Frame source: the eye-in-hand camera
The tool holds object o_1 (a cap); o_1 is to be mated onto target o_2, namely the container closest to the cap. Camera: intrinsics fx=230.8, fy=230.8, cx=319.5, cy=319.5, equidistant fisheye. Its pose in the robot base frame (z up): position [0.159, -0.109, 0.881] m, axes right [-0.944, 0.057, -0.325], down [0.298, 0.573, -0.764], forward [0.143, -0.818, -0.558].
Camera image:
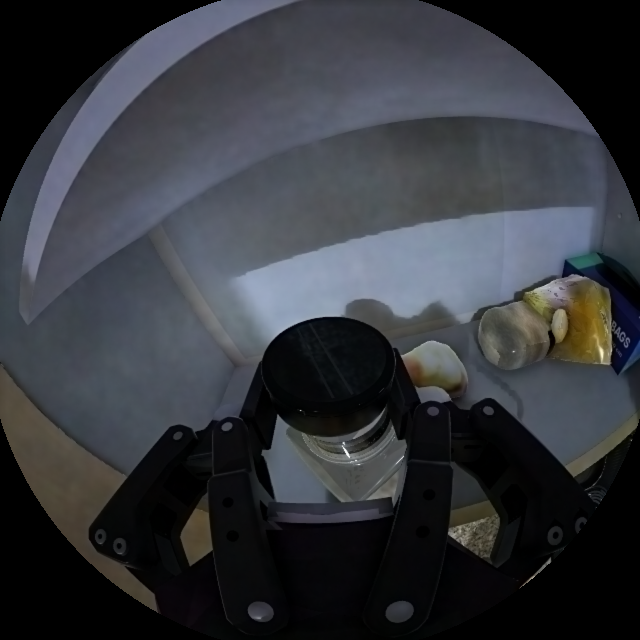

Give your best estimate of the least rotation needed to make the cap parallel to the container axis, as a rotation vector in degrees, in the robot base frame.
[0, 14, 0]
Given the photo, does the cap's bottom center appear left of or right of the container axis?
left
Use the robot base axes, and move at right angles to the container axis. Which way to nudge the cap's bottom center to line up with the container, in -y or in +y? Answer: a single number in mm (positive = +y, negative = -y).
0.8
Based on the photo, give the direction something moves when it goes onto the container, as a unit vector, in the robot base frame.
[0.00, 0.00, -1.00]
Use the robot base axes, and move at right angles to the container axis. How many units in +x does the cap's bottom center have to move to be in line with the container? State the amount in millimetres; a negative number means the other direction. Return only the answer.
-1.2
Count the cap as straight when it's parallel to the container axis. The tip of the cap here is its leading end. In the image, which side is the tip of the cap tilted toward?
Left
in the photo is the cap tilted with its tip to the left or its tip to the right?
left
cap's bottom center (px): [329, 384]
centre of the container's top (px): [340, 400]
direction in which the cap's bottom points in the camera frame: [0.09, 0.82, 0.57]
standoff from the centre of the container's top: 13.6 mm
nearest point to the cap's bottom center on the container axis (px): [332, 384]
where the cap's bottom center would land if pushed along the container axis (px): [338, 399]
